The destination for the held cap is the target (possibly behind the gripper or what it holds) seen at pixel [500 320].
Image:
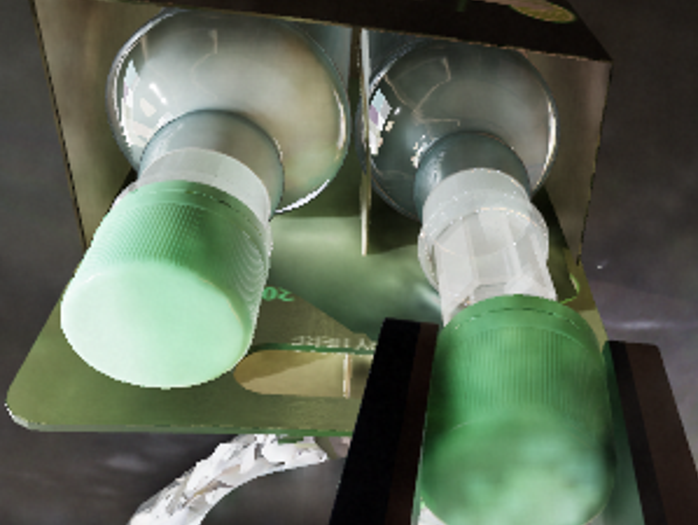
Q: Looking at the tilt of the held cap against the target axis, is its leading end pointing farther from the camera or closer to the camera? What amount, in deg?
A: Farther, 6°
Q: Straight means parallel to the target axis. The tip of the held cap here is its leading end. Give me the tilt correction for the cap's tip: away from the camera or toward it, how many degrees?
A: Toward the camera, 6°
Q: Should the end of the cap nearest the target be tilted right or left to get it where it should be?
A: left
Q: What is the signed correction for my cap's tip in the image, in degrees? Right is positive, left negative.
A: -9°
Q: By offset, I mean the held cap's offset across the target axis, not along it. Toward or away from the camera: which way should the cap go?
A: Away from the camera
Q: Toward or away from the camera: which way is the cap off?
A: Toward the camera
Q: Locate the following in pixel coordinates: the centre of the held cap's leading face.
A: [518, 360]
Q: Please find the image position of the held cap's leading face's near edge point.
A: [504, 293]
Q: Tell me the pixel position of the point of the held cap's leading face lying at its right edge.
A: [601, 349]
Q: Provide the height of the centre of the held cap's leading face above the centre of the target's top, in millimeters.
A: 14.4 mm
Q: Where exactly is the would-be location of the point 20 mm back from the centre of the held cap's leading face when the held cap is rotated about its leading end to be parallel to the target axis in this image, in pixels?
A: [545, 474]
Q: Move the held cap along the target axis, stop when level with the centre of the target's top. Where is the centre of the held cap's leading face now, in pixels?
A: [503, 298]
